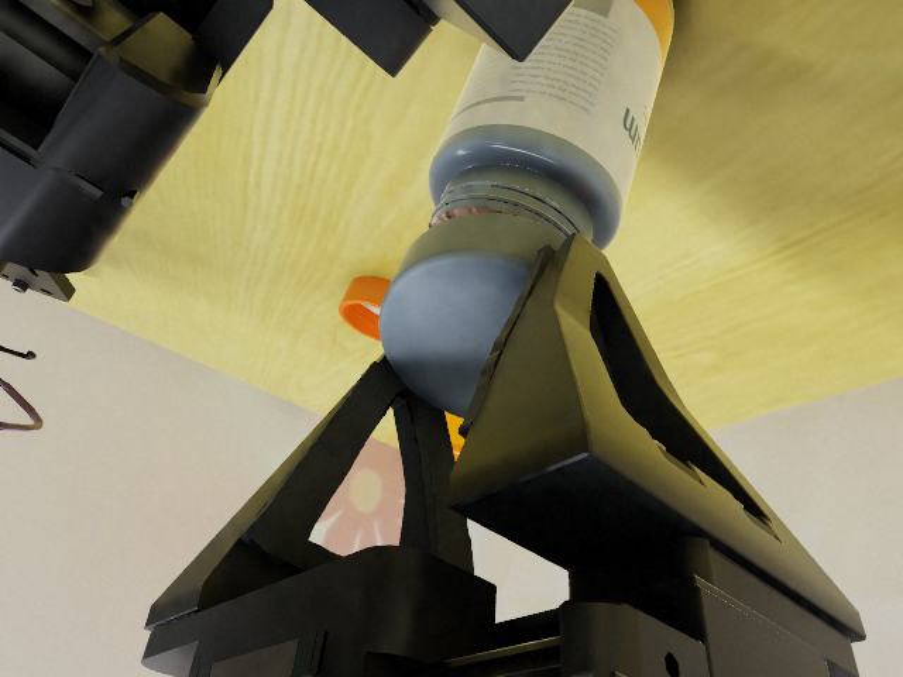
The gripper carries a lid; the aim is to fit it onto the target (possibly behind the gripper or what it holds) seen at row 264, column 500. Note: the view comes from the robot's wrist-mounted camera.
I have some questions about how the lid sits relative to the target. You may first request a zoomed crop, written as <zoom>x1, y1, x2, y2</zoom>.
<zoom>370, 140, 680, 450</zoom>
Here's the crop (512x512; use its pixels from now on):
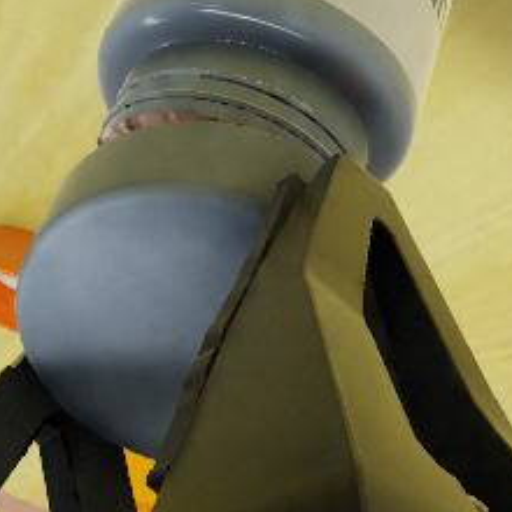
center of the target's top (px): (215, 205)
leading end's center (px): (212, 273)
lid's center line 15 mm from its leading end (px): (191, 339)
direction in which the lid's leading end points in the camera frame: [0.23, -0.63, 0.74]
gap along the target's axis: 11.2 mm
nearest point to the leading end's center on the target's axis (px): (193, 268)
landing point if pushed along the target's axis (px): (233, 210)

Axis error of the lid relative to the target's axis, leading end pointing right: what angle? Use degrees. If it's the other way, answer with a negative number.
-0.9

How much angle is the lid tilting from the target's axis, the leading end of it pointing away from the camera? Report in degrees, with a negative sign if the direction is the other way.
23.8

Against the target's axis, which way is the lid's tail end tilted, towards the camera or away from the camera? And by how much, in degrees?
towards, 23.8 degrees

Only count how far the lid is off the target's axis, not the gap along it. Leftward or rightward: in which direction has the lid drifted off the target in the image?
Rightward
